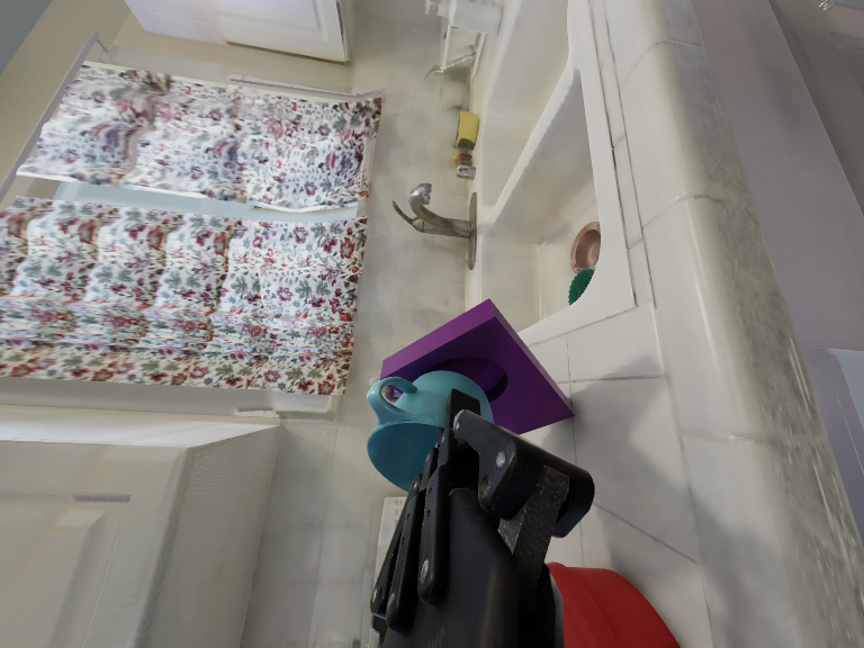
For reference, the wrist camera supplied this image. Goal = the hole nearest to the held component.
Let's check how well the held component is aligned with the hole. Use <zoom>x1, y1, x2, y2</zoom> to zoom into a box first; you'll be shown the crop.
<zoom>360, 290, 540, 470</zoom>
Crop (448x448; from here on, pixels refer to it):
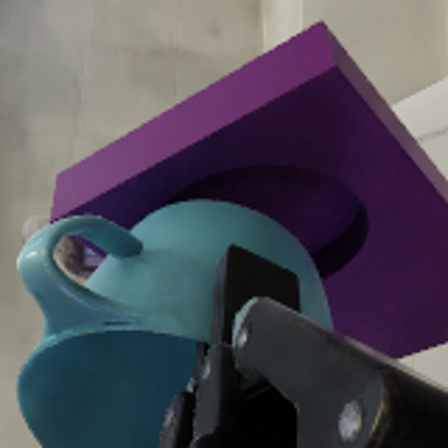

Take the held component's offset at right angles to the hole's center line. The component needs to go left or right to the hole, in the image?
Right

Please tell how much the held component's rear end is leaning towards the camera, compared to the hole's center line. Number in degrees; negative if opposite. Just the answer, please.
9

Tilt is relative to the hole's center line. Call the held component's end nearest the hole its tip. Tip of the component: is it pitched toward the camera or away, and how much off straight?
Away, 9°

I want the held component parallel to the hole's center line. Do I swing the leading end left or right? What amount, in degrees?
14° left

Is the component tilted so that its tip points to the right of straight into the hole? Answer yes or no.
yes

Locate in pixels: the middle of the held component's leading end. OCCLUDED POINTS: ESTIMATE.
[222, 265]

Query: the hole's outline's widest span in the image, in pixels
218

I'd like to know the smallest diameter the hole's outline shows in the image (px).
130

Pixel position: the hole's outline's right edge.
[369, 227]

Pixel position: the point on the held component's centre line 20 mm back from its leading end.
[211, 311]

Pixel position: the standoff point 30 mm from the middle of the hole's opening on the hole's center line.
[269, 311]

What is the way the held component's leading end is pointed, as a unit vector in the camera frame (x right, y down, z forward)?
[0.24, -0.54, 0.81]

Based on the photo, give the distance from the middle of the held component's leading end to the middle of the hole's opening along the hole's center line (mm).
11

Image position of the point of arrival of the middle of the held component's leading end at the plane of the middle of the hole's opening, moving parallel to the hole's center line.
[220, 238]

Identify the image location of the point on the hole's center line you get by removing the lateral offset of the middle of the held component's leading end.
[263, 263]

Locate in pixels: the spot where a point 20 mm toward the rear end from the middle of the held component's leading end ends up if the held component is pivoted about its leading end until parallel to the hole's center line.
[226, 316]
